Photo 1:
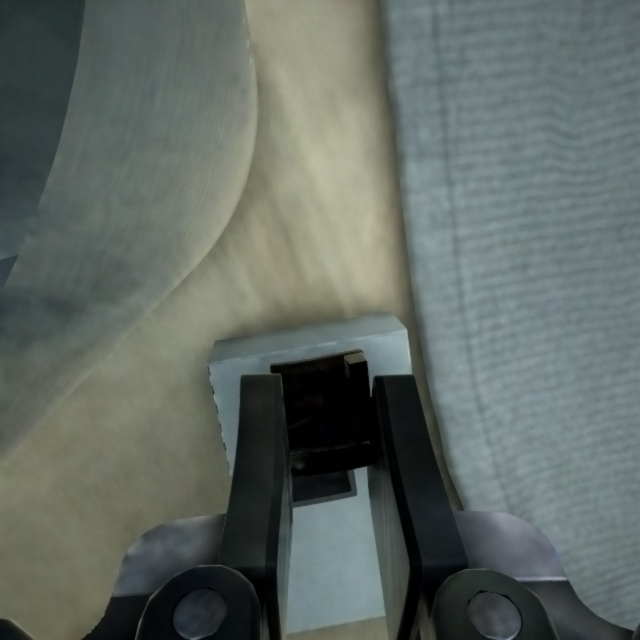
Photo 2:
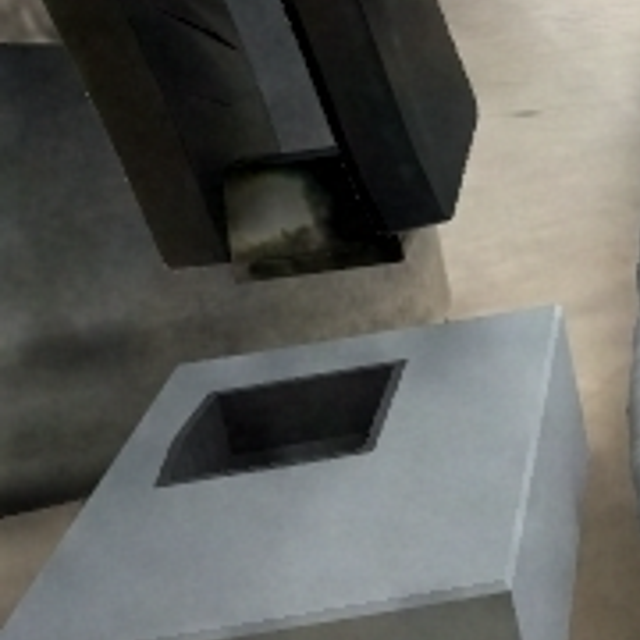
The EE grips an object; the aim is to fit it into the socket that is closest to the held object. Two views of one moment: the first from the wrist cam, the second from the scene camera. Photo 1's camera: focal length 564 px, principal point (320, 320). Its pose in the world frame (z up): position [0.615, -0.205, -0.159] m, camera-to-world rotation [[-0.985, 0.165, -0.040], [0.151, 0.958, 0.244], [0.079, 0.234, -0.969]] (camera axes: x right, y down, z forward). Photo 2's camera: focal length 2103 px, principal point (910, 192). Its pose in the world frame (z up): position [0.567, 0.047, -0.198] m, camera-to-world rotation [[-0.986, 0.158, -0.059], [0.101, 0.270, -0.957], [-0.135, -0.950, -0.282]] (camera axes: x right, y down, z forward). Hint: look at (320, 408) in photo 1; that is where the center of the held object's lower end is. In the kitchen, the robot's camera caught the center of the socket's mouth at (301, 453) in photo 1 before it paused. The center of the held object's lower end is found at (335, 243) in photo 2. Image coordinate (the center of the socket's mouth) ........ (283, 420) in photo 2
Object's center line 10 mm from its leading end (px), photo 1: (326, 430)
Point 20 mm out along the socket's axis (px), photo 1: (306, 505)
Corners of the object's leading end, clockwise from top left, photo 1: (265, 361), (361, 347), (372, 452), (281, 466)
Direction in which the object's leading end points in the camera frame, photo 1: [-0.10, -0.23, 0.97]
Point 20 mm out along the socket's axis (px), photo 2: (236, 226)
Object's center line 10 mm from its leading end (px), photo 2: (316, 149)
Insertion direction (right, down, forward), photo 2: [0.13, 0.95, 0.28]
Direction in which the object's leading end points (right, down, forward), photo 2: [0.12, 0.95, 0.28]
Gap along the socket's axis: 12.7 mm
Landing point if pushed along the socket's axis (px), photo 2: (361, 358)
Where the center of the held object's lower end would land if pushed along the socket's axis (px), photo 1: (315, 384)
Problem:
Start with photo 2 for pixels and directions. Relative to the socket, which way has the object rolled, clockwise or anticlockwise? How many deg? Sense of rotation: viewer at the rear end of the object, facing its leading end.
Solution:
2° clockwise
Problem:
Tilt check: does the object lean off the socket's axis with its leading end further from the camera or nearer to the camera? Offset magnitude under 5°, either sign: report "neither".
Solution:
neither
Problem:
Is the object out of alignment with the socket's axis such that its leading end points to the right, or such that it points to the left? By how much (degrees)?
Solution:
1° left
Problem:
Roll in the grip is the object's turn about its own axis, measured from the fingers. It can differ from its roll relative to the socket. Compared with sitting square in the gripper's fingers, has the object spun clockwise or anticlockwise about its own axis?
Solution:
Anticlockwise
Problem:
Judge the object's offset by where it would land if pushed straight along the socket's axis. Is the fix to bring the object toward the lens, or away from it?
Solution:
Toward the lens, 13.1 mm.
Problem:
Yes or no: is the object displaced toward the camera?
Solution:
No
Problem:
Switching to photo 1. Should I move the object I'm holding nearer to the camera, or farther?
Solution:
I should move it farther.
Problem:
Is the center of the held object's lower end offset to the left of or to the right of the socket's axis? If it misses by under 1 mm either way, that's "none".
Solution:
Right
